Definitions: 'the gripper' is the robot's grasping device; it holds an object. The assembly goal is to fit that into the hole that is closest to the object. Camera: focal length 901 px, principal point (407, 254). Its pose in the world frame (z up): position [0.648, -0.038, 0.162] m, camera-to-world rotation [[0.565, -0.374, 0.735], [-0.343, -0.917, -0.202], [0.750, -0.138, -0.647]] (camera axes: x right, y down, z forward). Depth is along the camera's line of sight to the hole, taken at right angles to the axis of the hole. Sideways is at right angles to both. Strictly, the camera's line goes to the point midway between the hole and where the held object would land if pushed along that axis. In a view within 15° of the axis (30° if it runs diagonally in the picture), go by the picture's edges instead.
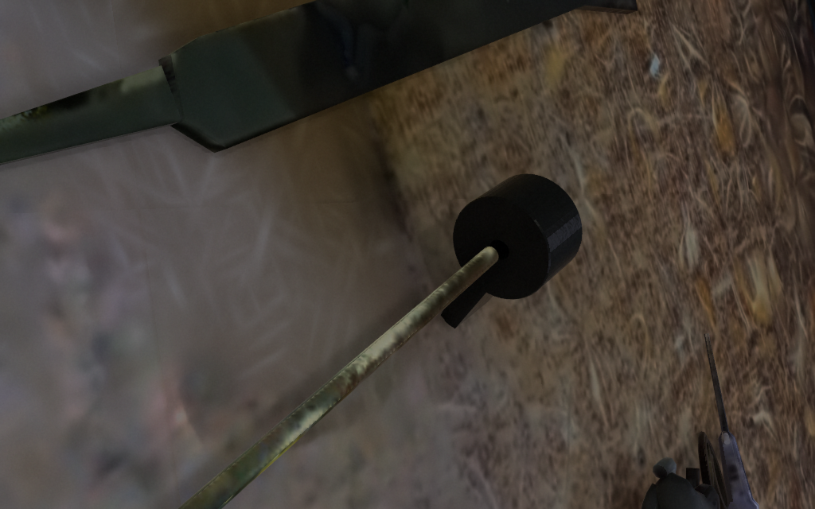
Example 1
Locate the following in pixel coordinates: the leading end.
(491, 254)

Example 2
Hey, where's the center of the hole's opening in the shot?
(499, 249)

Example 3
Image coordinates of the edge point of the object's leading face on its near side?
(496, 250)

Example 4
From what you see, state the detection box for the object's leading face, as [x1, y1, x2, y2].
[483, 246, 498, 262]

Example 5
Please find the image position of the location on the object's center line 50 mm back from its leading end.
(368, 347)

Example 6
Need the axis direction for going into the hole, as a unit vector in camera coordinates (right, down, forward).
[0.57, -0.37, 0.74]

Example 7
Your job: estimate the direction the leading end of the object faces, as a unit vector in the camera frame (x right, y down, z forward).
[0.60, -0.40, 0.69]

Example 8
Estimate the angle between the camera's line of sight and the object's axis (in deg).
42°

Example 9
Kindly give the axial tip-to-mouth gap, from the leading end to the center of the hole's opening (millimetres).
6.1 mm

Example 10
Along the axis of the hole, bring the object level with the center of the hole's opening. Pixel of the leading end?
(502, 246)

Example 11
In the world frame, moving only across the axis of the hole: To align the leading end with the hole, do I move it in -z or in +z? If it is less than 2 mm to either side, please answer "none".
none

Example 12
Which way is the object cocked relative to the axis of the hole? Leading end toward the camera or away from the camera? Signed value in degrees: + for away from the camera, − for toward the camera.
-4

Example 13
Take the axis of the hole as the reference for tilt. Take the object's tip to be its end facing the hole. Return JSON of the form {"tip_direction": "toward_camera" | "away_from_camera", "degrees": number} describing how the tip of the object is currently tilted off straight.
{"tip_direction": "toward_camera", "degrees": 4}

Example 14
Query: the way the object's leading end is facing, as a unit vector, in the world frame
[1.00, 0.03, 0.06]

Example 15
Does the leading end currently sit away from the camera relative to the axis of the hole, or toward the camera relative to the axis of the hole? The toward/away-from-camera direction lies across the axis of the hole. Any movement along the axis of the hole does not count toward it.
Toward

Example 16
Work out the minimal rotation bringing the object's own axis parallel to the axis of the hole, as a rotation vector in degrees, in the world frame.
[0, 3, -2]

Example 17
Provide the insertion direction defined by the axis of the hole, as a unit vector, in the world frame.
[1.00, 0.00, 0.00]

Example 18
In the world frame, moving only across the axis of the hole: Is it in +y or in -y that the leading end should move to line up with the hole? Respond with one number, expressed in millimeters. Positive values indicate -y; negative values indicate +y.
0.8

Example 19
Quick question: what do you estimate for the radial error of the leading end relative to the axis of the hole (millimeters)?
1.6 mm
